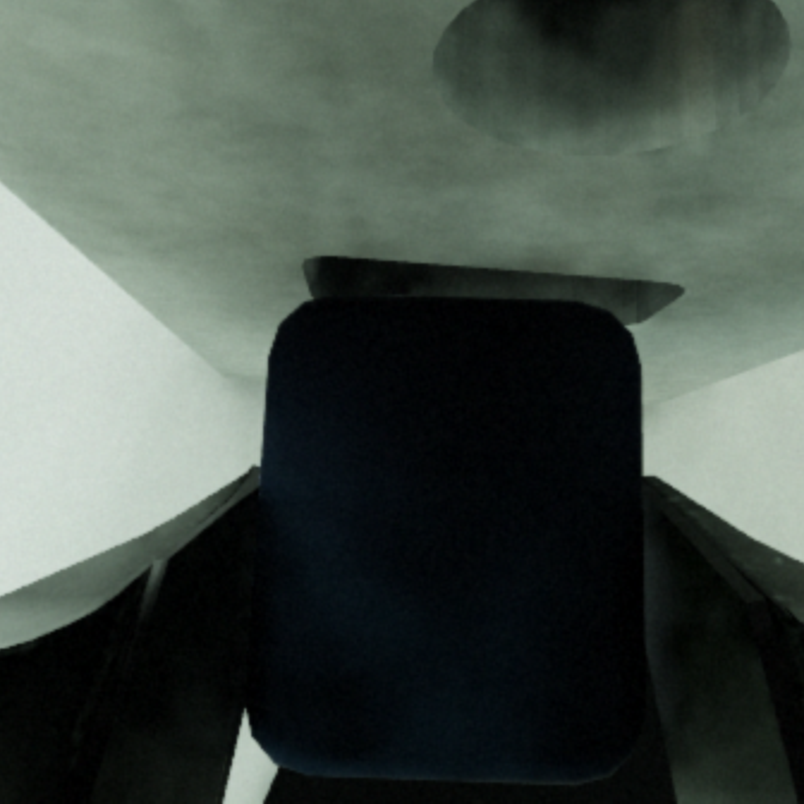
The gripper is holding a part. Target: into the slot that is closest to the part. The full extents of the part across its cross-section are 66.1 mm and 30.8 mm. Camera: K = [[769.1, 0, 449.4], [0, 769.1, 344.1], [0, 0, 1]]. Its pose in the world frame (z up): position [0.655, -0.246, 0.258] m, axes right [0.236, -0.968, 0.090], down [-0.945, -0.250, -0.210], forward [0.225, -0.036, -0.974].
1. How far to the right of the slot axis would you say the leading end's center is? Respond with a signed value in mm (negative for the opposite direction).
-6
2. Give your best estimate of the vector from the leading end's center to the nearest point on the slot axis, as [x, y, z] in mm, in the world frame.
[1.0, -5.3, 4.7]
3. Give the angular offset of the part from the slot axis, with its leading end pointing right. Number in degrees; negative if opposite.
-1
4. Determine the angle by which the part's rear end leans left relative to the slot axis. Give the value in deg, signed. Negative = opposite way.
-1
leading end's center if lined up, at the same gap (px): x=487, y=303
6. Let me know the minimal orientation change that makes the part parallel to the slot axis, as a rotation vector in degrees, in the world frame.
[-1, 3, -1]
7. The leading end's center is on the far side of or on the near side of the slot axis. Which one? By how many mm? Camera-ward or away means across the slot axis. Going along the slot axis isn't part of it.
far side, 4 mm
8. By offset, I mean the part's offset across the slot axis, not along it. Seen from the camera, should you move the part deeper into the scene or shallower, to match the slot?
Shallower
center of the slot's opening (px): x=488, y=295
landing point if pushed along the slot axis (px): x=456, y=299
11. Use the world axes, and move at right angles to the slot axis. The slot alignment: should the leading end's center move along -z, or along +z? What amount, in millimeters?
+z, 5 mm
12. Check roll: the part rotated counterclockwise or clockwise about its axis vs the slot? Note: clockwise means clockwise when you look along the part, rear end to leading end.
counterclockwise
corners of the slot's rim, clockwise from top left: x=297, y=253, x=697, y=284, x=635, y=327, x=313, y=304
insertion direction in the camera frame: [0.05, -0.98, 0.21]
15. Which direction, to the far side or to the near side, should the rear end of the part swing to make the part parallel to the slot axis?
near side
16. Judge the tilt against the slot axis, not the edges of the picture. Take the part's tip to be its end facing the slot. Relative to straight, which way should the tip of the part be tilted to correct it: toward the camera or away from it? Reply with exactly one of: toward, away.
away
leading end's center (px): x=456, y=307
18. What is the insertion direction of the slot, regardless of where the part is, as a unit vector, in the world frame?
[0.98, 0.19, 0.00]
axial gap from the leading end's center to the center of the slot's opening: 2 mm
